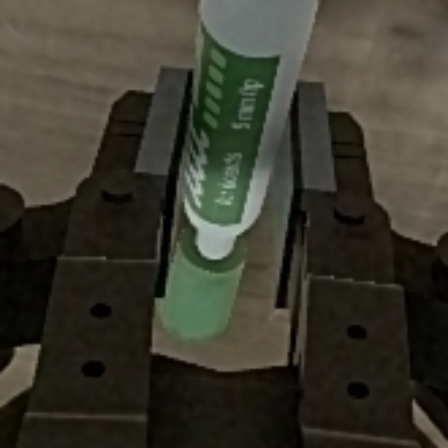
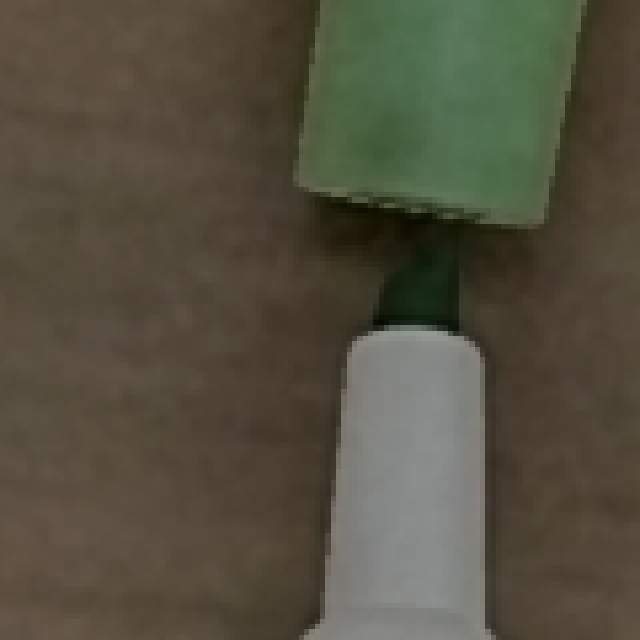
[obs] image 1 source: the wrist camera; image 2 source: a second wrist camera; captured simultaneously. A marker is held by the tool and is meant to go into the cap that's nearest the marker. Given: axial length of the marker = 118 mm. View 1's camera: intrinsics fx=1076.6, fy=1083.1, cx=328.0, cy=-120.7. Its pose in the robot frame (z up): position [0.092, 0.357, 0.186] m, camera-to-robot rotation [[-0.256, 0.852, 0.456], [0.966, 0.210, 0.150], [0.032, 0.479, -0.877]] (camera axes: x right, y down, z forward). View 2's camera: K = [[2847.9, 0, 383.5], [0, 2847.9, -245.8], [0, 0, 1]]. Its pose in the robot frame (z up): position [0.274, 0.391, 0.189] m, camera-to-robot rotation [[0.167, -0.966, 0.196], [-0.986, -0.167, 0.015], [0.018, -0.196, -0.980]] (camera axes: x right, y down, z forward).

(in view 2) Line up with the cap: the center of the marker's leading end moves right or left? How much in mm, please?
left, 1.3 mm
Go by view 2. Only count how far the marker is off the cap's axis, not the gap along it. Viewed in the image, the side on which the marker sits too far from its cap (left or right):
Right
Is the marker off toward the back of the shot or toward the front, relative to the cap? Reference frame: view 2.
Toward the front
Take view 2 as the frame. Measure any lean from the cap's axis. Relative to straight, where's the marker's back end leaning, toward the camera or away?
It's leaning toward the camera.
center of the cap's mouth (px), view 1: (213, 244)
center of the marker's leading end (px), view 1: (209, 255)
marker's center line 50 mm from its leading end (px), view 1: (226, 153)
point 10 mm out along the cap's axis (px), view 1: (222, 213)
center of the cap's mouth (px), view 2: (418, 205)
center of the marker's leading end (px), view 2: (433, 242)
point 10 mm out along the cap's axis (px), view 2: (391, 367)
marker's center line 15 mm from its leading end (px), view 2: (423, 486)
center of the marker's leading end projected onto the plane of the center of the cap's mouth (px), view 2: (440, 204)
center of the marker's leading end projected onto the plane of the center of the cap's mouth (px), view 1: (207, 262)
